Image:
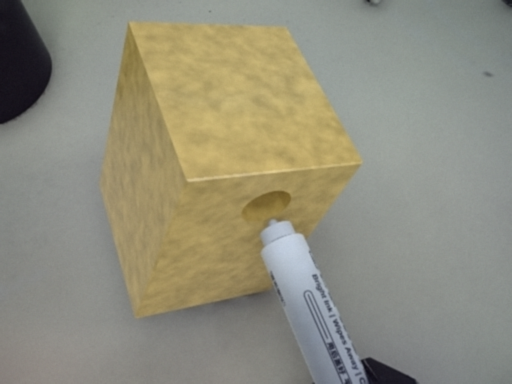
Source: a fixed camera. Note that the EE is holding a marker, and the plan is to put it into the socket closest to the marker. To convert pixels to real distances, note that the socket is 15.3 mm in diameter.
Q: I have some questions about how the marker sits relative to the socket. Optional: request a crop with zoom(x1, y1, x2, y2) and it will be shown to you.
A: zoom(150, 134, 400, 384)
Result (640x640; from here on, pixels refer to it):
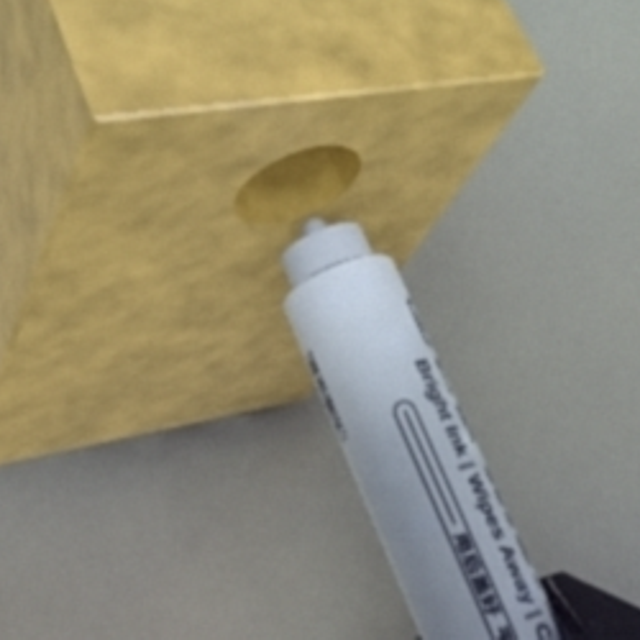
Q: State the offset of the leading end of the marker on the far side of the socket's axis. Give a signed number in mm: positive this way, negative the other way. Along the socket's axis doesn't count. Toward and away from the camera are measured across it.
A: 4.2
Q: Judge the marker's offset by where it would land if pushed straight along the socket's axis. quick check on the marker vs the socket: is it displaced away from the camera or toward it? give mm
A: away from the camera, 4.2 mm
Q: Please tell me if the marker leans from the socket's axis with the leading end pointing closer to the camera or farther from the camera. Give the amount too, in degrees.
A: closer, 7°
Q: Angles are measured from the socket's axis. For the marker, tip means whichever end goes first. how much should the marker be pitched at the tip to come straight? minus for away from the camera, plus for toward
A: -7°
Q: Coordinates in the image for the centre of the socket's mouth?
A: (297, 186)
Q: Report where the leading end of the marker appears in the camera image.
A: (310, 219)
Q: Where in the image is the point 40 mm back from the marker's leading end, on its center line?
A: (456, 554)
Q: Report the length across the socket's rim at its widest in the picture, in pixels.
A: 136 px
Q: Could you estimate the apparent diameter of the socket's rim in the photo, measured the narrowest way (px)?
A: 62 px
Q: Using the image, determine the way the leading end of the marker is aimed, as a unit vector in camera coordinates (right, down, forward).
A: [-0.37, -0.85, 0.37]
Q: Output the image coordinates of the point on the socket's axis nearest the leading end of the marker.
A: (305, 203)
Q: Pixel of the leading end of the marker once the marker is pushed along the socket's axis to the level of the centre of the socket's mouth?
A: (302, 202)
